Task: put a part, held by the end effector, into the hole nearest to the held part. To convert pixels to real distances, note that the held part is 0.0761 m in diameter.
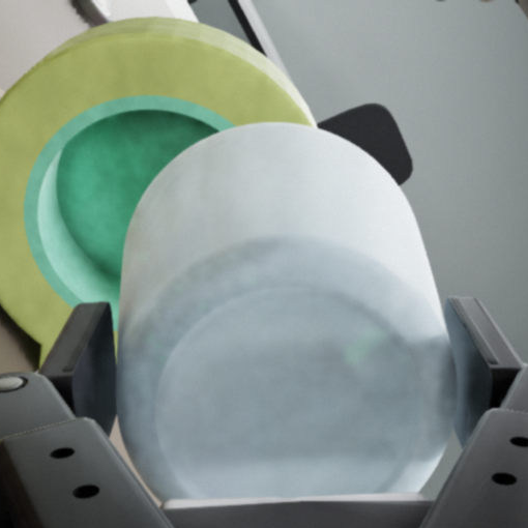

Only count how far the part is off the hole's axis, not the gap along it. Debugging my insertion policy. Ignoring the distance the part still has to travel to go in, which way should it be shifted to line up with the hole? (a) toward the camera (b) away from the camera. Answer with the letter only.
b

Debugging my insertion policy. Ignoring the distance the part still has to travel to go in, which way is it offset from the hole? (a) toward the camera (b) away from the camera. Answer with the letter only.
a

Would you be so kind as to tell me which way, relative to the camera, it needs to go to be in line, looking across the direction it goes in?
Away from the camera

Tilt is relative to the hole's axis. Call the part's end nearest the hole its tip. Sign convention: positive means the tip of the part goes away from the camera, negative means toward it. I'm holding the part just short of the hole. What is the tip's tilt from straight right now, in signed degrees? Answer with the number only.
7

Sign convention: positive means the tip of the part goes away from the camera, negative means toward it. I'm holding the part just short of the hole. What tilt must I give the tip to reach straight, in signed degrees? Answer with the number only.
-7

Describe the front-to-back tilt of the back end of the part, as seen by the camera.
Leaning toward the camera

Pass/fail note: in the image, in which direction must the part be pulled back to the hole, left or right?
Left

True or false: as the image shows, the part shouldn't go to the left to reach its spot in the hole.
False
